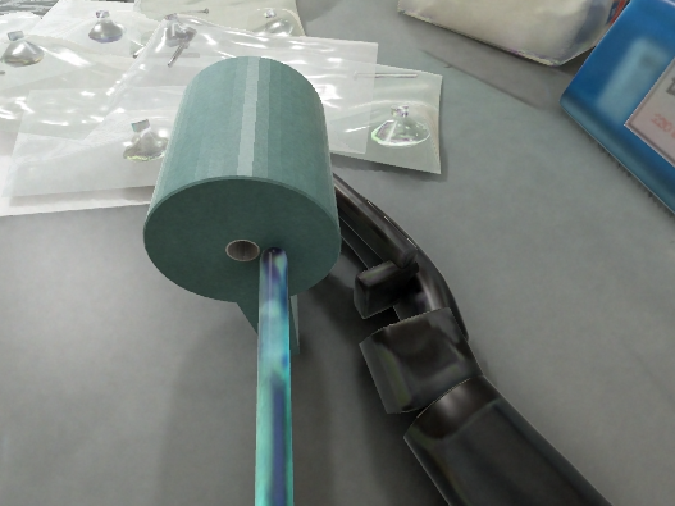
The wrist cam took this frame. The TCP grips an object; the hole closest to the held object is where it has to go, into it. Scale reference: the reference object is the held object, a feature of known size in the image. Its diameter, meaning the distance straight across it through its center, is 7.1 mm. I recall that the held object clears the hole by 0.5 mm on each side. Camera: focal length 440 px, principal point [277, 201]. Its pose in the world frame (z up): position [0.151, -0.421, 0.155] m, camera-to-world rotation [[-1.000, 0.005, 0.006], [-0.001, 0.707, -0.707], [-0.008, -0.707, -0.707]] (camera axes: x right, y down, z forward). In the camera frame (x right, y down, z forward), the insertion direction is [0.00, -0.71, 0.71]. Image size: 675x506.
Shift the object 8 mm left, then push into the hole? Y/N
No. Swing the object's rear end 6° closer to the camera, pivoting on its leading end. Then make that move, and slide it straight in.

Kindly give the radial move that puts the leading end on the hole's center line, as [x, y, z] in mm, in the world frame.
[8.2, 0.0, 0.1]

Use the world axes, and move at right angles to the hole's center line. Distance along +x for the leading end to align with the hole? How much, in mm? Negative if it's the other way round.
8

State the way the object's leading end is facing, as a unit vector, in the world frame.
[0.01, -0.99, 0.11]
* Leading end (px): [273, 252]
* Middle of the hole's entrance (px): [242, 250]
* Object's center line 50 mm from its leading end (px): [274, 472]

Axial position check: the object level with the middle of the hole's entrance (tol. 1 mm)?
Yes
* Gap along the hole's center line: 1 mm
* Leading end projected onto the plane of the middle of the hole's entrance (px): [273, 250]
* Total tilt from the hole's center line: 6°
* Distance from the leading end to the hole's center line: 8 mm
